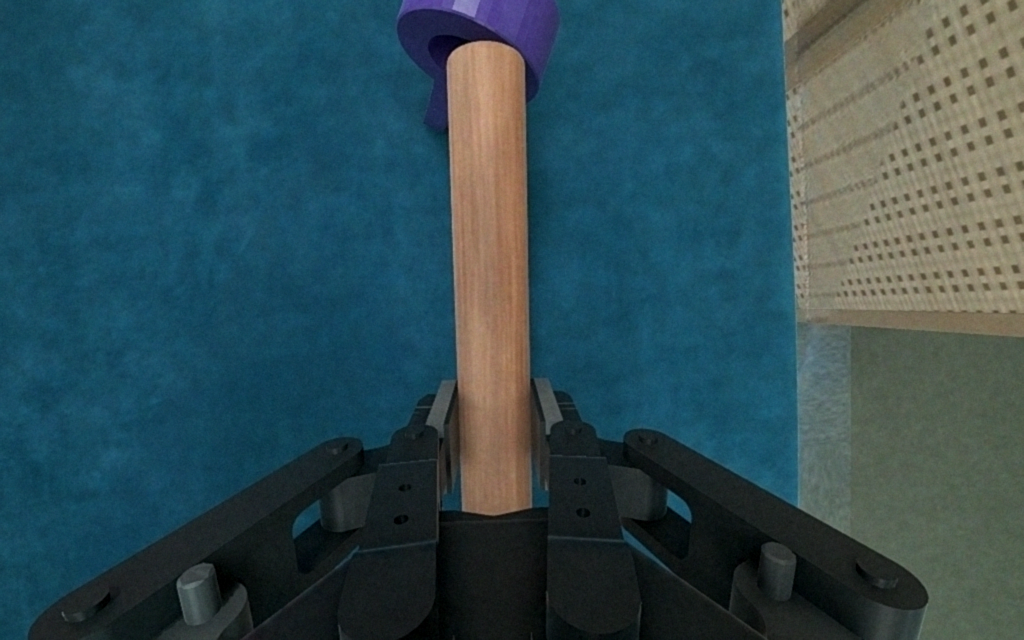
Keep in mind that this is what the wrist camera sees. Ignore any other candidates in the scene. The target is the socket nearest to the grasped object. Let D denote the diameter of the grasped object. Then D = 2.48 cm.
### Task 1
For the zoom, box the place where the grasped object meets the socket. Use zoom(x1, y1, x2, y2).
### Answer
zoom(240, 0, 630, 390)
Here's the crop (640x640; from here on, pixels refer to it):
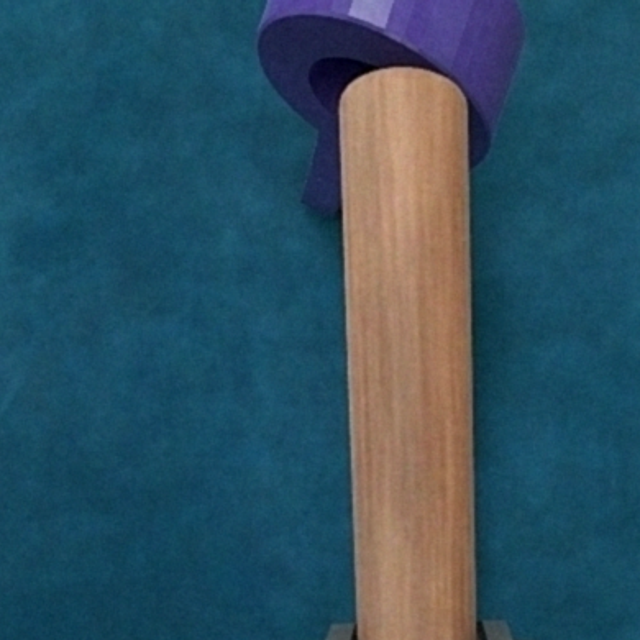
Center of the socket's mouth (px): (375, 107)
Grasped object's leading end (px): (403, 96)
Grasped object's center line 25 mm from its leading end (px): (406, 229)
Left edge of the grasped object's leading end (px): (341, 89)
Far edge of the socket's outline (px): (366, 137)
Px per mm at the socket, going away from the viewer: 2.2
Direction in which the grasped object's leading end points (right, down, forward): [-0.02, -0.99, -0.10]
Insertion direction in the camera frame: [0.32, -0.95, -0.03]
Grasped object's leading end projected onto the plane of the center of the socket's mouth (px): (411, 72)

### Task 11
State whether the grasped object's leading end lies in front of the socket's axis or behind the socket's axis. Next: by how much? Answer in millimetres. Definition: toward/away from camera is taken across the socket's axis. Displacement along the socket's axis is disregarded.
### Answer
19 mm in front

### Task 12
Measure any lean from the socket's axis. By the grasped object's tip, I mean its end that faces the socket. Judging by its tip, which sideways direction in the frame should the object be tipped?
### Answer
Right
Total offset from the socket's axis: 19 mm
